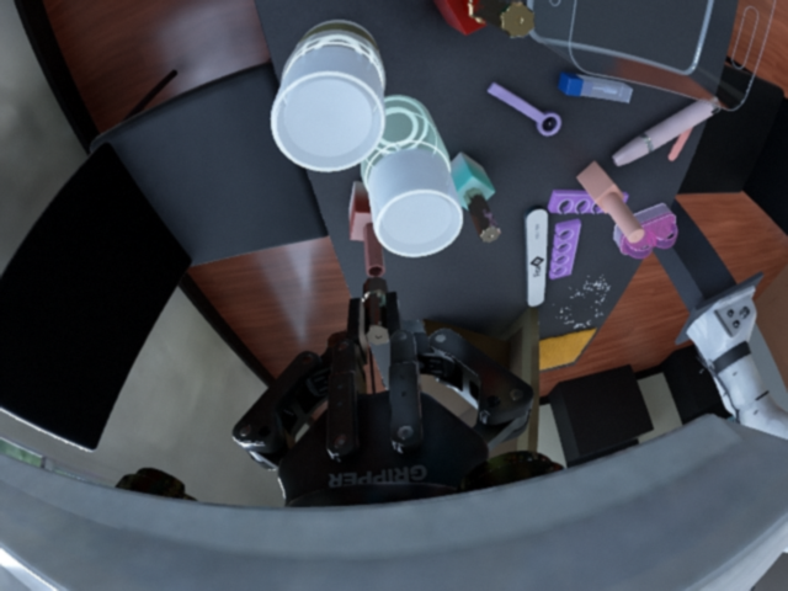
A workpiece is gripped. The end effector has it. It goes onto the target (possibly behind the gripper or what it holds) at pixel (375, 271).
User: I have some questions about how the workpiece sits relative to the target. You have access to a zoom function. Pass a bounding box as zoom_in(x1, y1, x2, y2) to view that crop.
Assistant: zoom_in(300, 240, 440, 380)
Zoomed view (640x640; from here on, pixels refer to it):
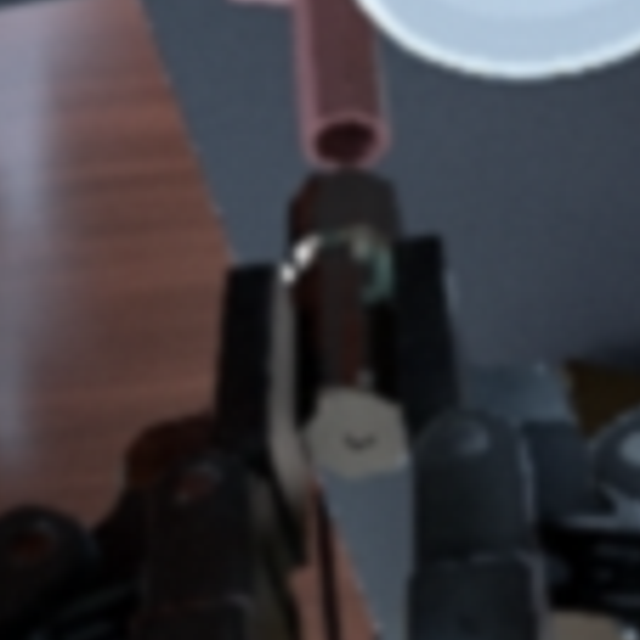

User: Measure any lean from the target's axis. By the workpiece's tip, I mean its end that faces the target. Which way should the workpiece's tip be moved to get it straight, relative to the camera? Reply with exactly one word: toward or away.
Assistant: toward

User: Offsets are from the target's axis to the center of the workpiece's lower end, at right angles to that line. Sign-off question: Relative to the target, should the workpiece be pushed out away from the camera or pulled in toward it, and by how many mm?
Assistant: In toward the camera, 4 mm

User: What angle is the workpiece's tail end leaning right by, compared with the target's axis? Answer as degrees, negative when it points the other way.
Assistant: -1

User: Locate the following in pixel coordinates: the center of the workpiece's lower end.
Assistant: [345, 211]

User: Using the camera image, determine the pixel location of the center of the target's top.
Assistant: [346, 142]

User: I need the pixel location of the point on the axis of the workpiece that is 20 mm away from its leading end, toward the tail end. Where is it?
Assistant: [350, 296]

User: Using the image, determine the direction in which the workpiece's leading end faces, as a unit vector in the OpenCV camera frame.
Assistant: [-0.08, -0.61, 0.79]

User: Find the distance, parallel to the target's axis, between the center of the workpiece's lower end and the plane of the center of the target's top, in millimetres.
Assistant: 10 mm

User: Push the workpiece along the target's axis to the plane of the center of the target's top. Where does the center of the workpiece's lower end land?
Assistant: [341, 160]
